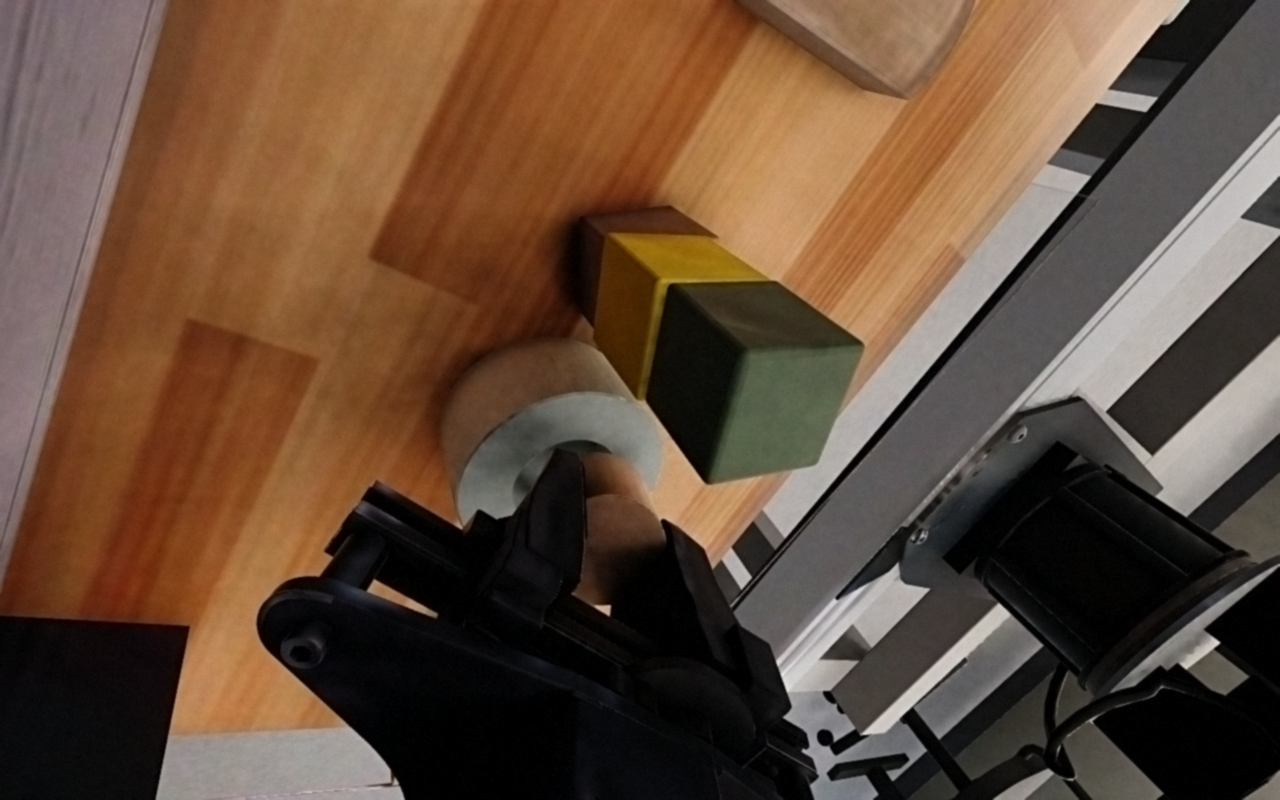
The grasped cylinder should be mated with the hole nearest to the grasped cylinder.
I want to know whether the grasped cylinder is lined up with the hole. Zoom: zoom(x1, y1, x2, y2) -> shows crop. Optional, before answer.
zoom(490, 320, 760, 590)
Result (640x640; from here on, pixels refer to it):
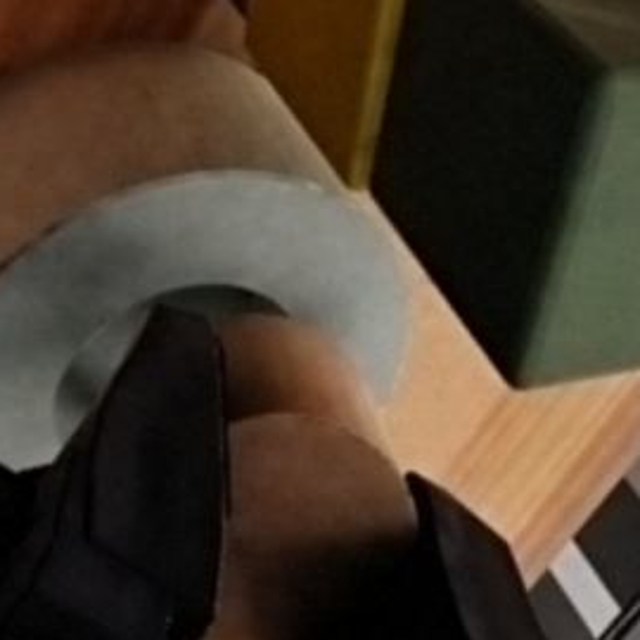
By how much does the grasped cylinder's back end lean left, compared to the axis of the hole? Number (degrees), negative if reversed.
8
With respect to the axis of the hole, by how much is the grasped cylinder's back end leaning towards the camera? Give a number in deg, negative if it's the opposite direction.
24
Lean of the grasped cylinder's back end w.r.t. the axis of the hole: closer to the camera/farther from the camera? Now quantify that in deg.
Closer, 24°
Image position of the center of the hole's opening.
x=182, y=388
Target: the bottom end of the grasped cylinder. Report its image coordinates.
x=252, y=428
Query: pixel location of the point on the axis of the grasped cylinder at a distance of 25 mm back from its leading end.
x=269, y=533
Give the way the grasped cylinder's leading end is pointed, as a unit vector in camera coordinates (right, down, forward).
[-0.14, -0.25, 0.96]
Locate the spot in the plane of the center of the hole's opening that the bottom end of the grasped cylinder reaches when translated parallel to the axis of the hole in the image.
x=225, y=374
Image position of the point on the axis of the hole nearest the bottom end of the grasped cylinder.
x=208, y=443
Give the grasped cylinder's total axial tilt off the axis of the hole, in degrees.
26°
